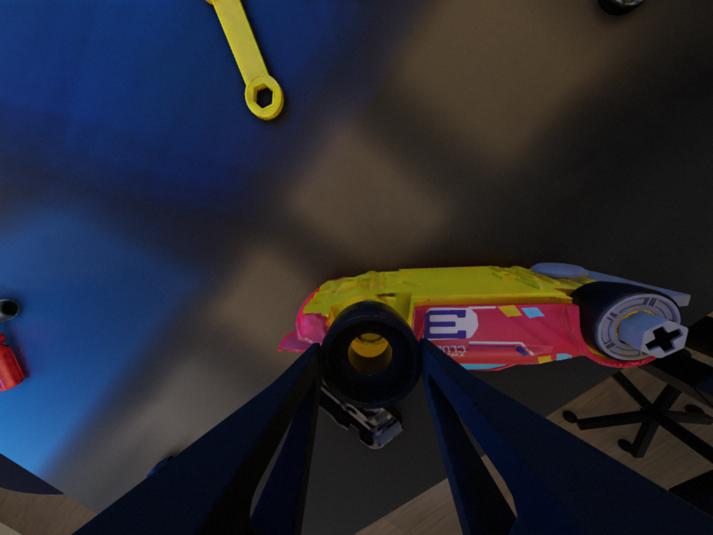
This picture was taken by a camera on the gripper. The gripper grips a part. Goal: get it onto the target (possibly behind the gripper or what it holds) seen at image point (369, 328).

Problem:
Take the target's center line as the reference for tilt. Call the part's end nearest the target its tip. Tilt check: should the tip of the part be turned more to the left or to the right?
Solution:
right
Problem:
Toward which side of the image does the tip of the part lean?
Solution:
Left
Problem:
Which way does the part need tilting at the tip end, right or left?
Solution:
Right
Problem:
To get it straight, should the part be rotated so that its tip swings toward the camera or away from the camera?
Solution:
Toward the camera
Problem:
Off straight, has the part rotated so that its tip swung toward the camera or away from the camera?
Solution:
Away from the camera
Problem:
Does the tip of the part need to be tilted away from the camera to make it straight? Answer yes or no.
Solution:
no
